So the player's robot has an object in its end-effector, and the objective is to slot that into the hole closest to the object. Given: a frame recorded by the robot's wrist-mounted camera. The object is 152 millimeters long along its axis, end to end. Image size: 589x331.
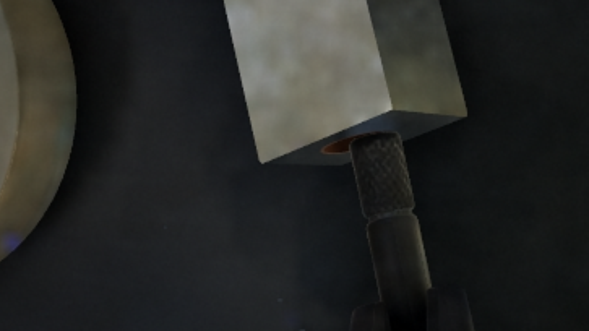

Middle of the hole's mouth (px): [359, 142]
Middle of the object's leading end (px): [373, 136]
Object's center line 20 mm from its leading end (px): [396, 248]
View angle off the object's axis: 81 deg
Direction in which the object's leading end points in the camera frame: [-0.20, -0.98, 0.07]
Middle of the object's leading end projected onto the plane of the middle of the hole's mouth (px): [372, 129]

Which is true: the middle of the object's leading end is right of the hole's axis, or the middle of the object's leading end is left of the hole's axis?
Right

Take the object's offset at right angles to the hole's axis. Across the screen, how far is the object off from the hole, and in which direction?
2.8 mm to the right

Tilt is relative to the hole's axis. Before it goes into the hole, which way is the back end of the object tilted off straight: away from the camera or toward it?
The back end is tilted 4° away from the camera.

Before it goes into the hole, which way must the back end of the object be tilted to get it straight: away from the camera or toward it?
The back end must be tilted 4° toward the camera.

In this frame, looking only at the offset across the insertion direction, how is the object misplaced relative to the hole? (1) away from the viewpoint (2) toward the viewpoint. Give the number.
2

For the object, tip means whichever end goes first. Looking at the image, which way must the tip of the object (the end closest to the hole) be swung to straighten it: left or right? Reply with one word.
left

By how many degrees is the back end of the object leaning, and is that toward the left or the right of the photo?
2°, toward the left.
